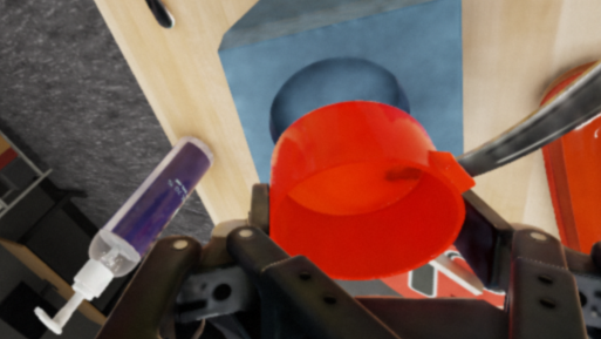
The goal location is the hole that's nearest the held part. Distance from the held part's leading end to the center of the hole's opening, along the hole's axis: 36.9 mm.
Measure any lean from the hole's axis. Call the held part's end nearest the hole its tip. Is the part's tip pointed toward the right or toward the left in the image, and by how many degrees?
Toward the right, 2.7°
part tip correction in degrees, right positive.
-2.7
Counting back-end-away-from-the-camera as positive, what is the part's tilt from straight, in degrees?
7.1 degrees
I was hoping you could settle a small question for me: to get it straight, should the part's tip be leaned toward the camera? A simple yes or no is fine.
No
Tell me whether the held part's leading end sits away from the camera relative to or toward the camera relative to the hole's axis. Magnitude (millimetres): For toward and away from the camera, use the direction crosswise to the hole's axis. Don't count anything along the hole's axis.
toward, 1.0 mm
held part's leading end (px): (349, 162)
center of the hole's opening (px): (338, 122)
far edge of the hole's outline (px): (353, 175)
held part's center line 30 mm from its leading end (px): (360, 216)
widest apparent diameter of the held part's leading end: 159 px
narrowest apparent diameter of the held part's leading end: 113 px
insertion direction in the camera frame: [0.03, -0.48, 0.88]
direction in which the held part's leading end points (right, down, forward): [0.04, -0.59, 0.81]
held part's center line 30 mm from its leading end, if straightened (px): (362, 209)
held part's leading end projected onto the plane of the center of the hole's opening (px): (337, 121)
